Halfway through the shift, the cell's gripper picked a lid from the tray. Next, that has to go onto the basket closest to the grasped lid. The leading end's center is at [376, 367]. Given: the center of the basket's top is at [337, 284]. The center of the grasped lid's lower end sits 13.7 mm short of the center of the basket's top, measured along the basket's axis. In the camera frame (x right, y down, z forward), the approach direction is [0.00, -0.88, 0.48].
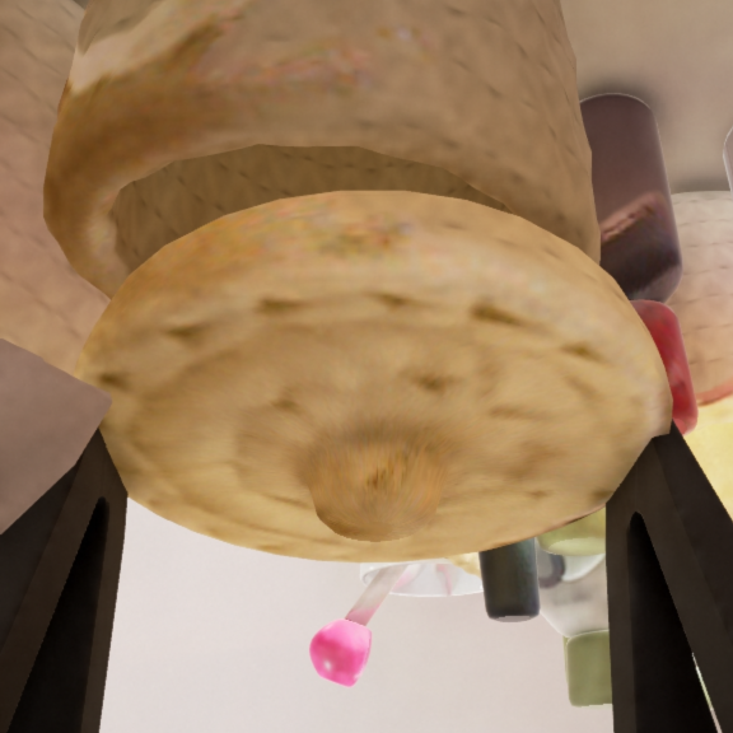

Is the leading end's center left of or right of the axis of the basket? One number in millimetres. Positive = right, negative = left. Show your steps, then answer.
Leading end at [376, 367], basket at [337, 284]
Gap along the axis ≈ 13.7 mm
Pushed straight on, it lands at [377, 285]
Its miss has a component of 40.4 px right
Scale that way ≈ 6.74 px/mm
Offset = 40.4 / 6.74 = 6.0 mm
=> 6.0

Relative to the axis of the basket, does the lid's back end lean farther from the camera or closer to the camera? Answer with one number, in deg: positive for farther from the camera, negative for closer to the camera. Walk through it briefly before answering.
If it were straight, the lid would be seen about 63° from end-on
It's seen about 57° from end-on
Its back end leans 63 - 57 = 6° closer to the camera, so its leading end points farther from the camera
=> -6

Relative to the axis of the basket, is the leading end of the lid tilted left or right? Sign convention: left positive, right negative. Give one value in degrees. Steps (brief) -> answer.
Leading end at [376, 367]
20 mm back along its center line: [375, 498]
If it were straight, that would be at [374, 504]
The difference has a component of 0.6 px right
At about 7.8 px/mm, that's 0.6 / 7.8 = 0.1 mm
Its back end leans asin(0.1 / 20) = 0° that way
=> 0
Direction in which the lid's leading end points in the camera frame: [-0.02, -0.82, 0.57]
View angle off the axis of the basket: 57 degrees
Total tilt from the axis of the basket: 6 degrees
